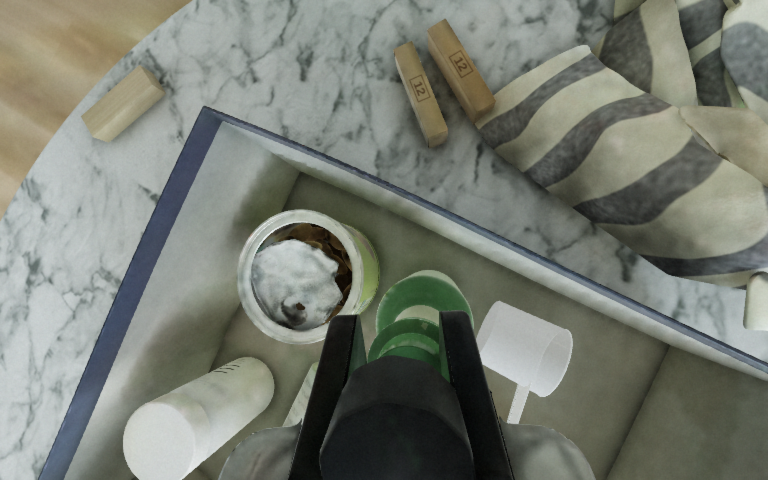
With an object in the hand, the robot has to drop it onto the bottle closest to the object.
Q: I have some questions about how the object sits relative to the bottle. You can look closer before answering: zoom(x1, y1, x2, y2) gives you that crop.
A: zoom(260, 210, 530, 480)
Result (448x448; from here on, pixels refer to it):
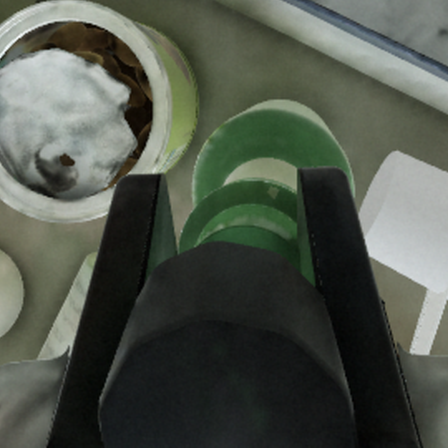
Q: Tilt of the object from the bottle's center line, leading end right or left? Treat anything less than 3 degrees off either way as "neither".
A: left
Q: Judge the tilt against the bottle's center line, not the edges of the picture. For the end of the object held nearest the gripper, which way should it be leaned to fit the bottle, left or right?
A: left
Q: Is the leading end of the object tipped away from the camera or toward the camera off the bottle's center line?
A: toward
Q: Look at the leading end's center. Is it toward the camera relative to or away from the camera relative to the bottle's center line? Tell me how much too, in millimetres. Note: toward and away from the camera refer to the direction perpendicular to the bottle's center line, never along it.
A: toward, 3.3 mm
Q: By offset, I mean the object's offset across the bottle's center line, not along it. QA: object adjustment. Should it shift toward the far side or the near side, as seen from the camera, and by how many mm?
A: Far side, 3.3 mm
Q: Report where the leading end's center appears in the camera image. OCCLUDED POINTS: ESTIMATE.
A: (230,335)
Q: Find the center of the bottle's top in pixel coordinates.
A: (246,293)
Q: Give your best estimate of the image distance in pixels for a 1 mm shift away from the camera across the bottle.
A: 6.7
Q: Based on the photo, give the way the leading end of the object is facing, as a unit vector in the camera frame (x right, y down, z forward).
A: [0.08, -0.11, 0.99]
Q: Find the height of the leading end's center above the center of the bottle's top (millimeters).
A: 22.0 mm
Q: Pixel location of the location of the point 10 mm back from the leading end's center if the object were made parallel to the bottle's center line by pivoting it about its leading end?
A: (217,383)
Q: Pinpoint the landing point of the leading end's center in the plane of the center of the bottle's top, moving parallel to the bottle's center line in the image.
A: (248,270)
